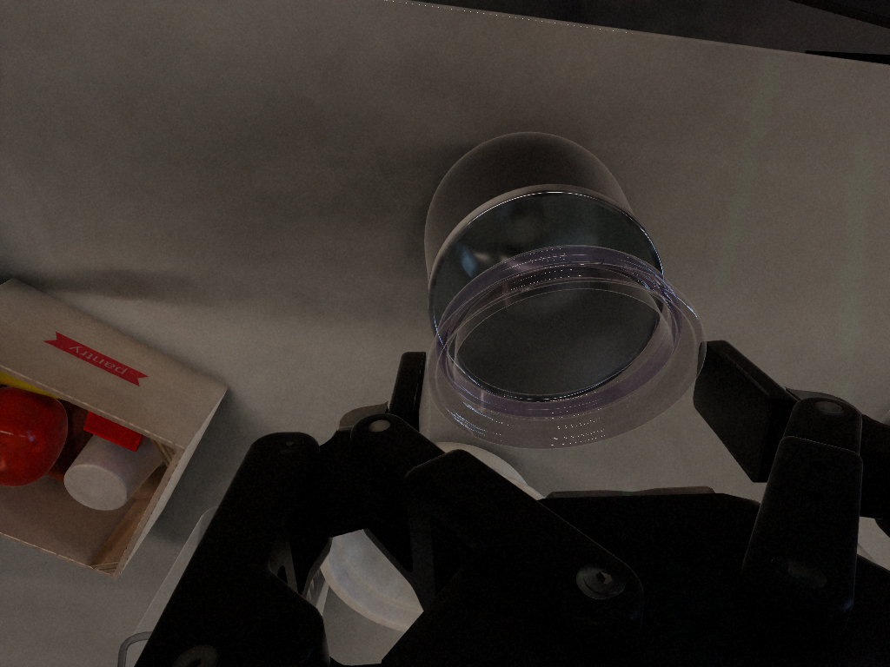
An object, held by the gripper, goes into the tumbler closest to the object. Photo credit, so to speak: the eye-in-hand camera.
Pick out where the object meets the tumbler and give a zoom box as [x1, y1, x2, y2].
[350, 70, 780, 500]
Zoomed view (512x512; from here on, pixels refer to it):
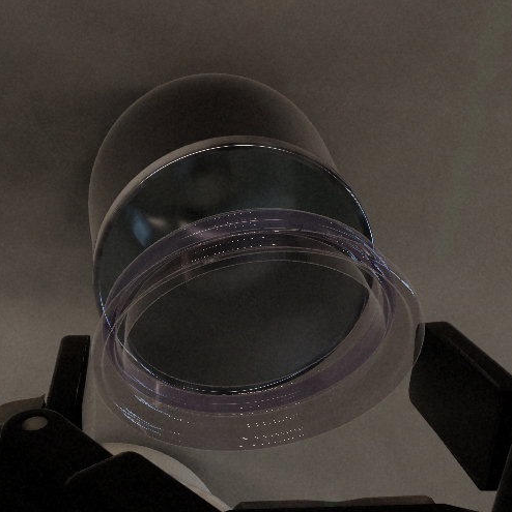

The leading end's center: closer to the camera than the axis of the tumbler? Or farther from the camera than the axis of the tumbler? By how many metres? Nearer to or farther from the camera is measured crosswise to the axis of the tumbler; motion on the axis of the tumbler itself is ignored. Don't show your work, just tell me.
farther, 0.0003 m

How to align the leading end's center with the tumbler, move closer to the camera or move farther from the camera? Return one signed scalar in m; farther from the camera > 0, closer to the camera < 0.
-0.0003

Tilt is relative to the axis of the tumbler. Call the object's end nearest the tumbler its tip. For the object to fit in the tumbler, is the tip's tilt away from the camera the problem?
No
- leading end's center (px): (242, 314)
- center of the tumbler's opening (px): (232, 282)
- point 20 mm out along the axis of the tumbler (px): (242, 317)
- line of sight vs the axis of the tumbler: 27 deg
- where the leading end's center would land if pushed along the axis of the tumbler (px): (233, 282)
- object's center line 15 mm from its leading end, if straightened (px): (252, 344)
